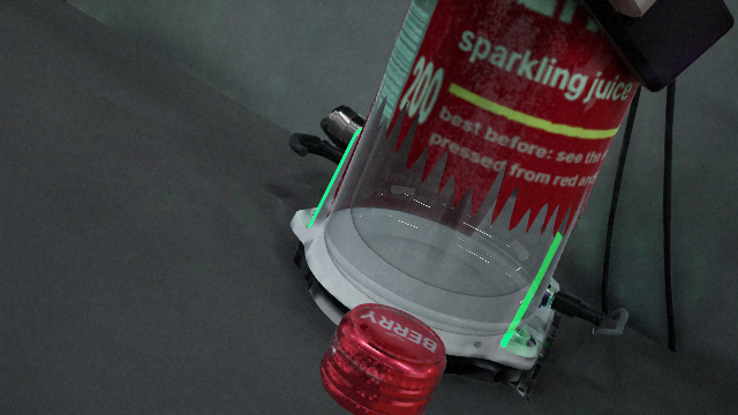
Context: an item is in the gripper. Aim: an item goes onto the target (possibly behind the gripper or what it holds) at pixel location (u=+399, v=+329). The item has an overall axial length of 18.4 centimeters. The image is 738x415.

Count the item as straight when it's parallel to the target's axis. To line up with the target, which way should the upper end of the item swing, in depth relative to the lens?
Away from the lens

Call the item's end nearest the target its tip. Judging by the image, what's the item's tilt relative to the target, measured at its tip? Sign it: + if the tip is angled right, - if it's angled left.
3°
